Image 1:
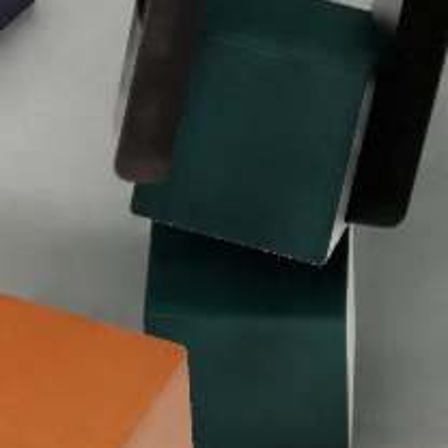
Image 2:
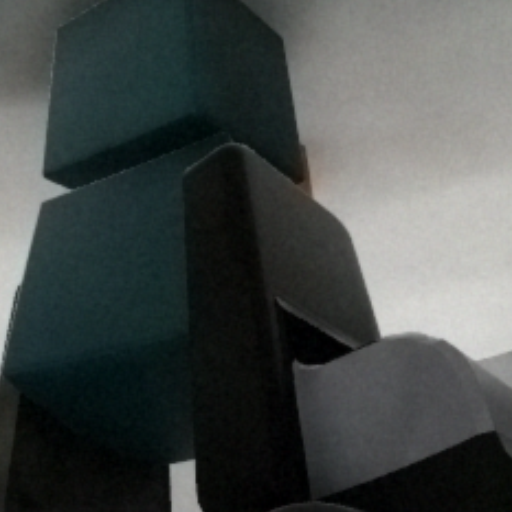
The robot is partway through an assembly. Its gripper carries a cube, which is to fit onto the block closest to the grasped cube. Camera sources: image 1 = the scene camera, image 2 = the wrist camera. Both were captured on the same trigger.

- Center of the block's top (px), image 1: (248, 251)
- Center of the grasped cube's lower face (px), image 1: (246, 208)
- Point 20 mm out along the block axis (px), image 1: (243, 130)
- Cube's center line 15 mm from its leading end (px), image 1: (270, 99)
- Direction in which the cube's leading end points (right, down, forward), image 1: [-0.18, 0.91, 0.36]
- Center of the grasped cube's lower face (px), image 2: (178, 233)
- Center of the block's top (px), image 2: (176, 183)
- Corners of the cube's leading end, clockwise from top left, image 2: (38, 199), (226, 126), (306, 258), (141, 312)
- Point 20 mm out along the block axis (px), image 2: (182, 332)
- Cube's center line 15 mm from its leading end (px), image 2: (177, 330)
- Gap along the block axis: 7.1 mm
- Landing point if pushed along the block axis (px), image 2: (176, 183)
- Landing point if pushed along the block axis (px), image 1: (248, 251)
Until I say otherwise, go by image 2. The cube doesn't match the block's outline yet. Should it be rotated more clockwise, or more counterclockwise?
It should be rotated more counterclockwise.
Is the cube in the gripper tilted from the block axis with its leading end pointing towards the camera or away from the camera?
Away
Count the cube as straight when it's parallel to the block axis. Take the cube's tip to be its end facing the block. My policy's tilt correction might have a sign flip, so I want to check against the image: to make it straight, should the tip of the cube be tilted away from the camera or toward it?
The tip should be tilted toward the camera.
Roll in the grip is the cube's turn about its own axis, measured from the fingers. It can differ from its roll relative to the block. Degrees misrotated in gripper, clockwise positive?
+15°
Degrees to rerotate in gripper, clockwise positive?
-15°
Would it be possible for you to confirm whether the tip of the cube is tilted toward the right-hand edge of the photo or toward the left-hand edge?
It is tilted toward the right-hand edge.
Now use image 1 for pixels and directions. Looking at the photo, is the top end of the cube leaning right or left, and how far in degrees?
Right, 14°
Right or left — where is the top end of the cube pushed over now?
It is pushed over to the right.
